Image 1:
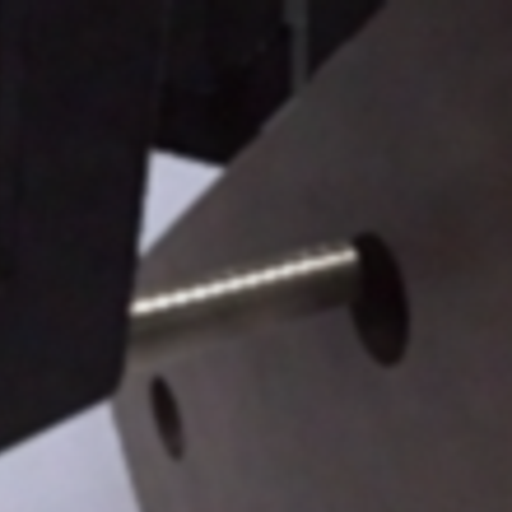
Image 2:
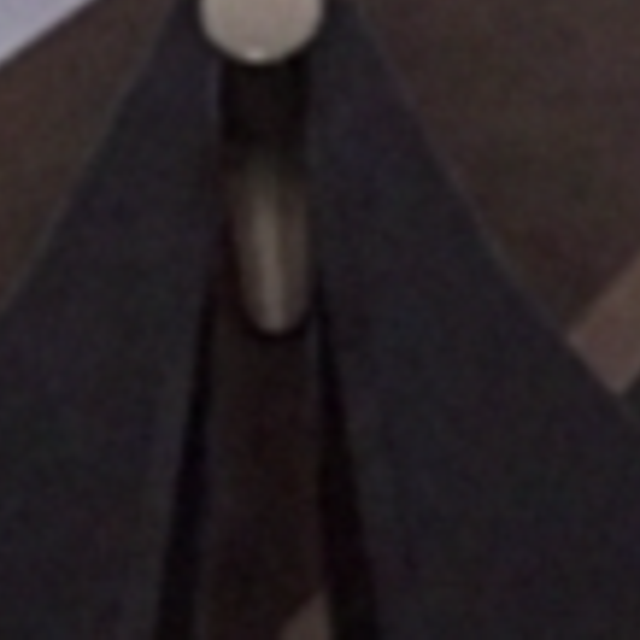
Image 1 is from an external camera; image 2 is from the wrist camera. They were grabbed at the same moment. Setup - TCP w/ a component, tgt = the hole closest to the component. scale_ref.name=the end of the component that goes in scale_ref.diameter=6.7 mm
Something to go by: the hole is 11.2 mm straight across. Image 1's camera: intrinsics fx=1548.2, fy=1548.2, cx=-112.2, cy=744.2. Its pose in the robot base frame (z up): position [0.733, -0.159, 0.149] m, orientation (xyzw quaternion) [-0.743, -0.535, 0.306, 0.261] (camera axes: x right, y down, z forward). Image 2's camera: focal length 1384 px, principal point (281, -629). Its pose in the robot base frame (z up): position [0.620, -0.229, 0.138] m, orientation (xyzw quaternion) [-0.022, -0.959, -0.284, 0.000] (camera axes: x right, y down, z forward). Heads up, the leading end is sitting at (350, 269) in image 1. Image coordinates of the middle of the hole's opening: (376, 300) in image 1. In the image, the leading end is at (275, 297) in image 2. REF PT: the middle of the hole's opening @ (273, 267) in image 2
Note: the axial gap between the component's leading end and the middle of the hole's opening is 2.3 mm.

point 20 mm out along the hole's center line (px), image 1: (148, 367)
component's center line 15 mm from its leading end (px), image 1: (174, 319)
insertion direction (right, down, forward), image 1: [0.95, -0.29, 0.06]
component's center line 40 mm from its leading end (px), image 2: (261, 4)
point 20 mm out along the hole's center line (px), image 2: (262, 139)
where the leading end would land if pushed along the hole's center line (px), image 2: (277, 311)
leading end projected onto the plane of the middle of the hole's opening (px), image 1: (376, 262)
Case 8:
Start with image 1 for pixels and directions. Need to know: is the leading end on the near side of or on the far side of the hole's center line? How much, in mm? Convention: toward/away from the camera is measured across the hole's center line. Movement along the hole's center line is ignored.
near side, 1.6 mm
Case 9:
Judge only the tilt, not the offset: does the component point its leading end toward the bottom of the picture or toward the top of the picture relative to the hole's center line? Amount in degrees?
down, 0.3°
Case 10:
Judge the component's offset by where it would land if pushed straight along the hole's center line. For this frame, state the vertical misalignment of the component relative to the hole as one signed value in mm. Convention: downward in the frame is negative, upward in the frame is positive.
+3.0 mm
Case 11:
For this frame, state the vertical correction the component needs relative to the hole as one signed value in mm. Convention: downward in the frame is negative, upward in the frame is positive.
-3.0 mm
